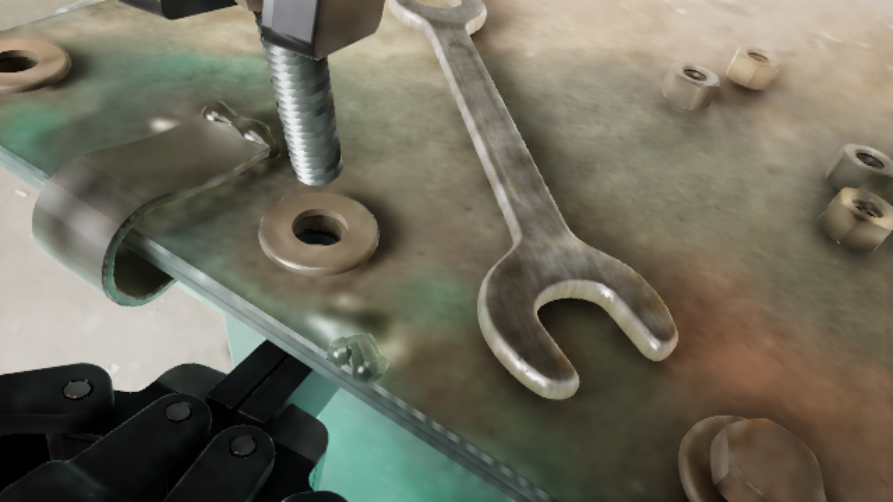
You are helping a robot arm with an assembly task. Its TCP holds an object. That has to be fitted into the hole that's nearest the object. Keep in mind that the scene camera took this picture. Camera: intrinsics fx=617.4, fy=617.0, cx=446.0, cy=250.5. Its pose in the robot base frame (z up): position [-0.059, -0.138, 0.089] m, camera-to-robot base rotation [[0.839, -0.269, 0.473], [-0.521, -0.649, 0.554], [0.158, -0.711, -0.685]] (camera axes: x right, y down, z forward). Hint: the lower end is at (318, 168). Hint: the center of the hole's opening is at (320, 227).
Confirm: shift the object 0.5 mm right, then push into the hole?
No. Swing the object's top 8 degrees right and 14 degrees away from the camera, pivoting on its lower end. Then make that move, and slide it straight in.
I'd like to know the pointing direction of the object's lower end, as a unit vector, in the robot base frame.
[0.22, 0.17, -0.96]
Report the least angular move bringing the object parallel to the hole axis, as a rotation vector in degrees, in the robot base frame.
[-10, 13, 0]
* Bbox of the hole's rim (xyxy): [291, 209, 347, 246]
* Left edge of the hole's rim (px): (291, 226)
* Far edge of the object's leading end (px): (318, 149)
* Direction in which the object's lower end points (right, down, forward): [-0.05, 0.51, 0.86]
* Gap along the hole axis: 14.5 mm
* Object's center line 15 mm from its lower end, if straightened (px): (320, 98)
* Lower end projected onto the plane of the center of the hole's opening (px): (317, 226)
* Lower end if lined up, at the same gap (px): (321, 169)
